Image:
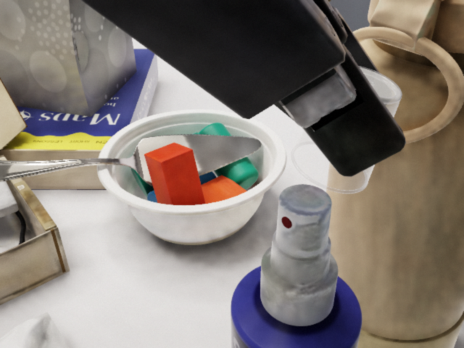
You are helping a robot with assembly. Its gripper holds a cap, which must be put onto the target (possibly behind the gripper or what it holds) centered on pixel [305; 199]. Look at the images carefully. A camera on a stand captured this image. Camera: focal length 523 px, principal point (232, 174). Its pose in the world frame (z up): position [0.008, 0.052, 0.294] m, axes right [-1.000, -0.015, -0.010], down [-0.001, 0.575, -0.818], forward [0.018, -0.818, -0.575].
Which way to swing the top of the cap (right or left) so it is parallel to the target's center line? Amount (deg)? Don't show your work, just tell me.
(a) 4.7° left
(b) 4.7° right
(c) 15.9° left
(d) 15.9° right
c

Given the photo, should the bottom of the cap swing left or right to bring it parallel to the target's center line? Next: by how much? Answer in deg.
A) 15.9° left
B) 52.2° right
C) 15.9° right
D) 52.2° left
C

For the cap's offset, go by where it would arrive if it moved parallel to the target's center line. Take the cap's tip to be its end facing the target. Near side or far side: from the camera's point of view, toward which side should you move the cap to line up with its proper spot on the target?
Near side

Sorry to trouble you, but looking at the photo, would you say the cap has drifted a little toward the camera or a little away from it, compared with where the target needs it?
away

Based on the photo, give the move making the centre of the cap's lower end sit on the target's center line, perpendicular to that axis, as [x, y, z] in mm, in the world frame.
[8.6, 9.5, 0.0]

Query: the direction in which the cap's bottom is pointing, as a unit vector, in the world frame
[0.27, -0.02, -0.96]

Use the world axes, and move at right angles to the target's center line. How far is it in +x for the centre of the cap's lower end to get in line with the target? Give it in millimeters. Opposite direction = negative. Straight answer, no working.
+8.6

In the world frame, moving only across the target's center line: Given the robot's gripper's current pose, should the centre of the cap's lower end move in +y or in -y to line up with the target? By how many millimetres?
+y, 9.5 mm

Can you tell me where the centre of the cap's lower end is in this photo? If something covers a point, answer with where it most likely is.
(329, 167)

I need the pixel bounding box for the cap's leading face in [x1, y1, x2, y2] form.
[290, 143, 367, 194]

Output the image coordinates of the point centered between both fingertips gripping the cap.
(370, 133)

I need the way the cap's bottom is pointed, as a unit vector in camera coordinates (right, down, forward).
[-0.27, 0.77, 0.58]

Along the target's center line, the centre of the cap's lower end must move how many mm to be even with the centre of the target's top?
6.2 mm

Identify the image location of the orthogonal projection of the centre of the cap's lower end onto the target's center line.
(306, 183)

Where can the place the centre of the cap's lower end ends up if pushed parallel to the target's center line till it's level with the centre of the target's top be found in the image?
(327, 182)
